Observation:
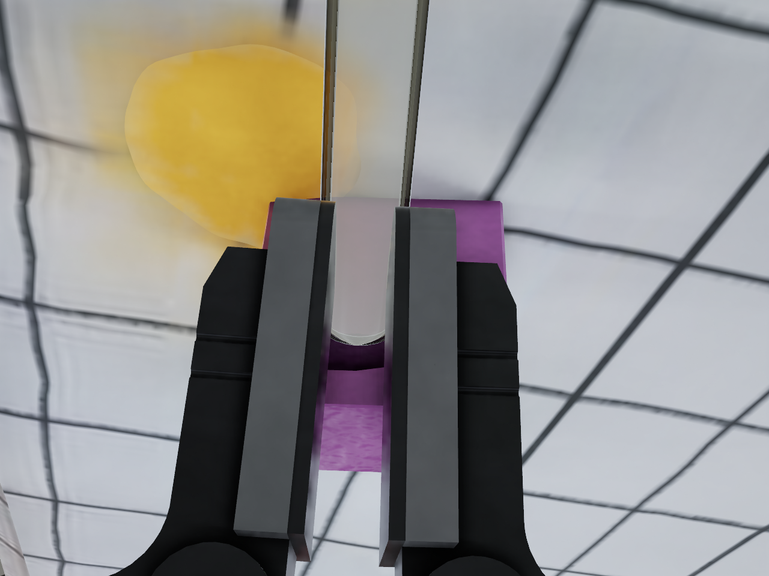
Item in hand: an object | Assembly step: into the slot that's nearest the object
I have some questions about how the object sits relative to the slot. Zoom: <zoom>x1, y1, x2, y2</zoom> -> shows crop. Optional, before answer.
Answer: <zoom>220, 150, 490, 420</zoom>
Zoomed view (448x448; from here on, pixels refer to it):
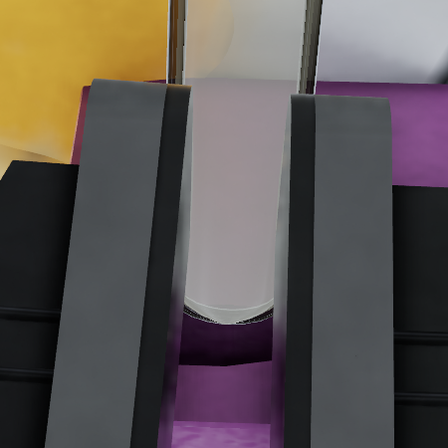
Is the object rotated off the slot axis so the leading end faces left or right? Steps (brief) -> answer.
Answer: Leading end at (225, 322)
30 mm back along its center line: (241, 78)
If it were straight, that would be at (213, 78)
The difference has a component of 28.4 px right
At about 14.32 px/mm, that's 28.4 / 14.32 = 2.0 mm
Its rear end leans asin(2.0 / 30) = 4° that way, so its leading end points left
Answer: Left
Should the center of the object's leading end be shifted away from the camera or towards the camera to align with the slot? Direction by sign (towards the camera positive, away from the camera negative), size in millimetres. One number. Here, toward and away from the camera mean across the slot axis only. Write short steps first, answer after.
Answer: Leading end at (225, 322), slot at (203, 334)
Gap along the axis ≈ 2.5 mm
Pushed straight in, it lands at (226, 338)
Its miss has a component of 5.3 px towards the camera
Scale that way ≈ 9.55 px/mm
Offset = 5.3 / 9.55 = 0.6 mm
Answer: -0.6
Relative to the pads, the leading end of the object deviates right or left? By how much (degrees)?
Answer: 0°
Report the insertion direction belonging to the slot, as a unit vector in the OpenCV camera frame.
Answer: [0.00, 0.62, 0.79]
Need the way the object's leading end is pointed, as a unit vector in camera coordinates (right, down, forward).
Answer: [-0.06, 0.62, 0.79]
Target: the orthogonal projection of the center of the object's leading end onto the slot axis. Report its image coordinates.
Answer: (202, 318)
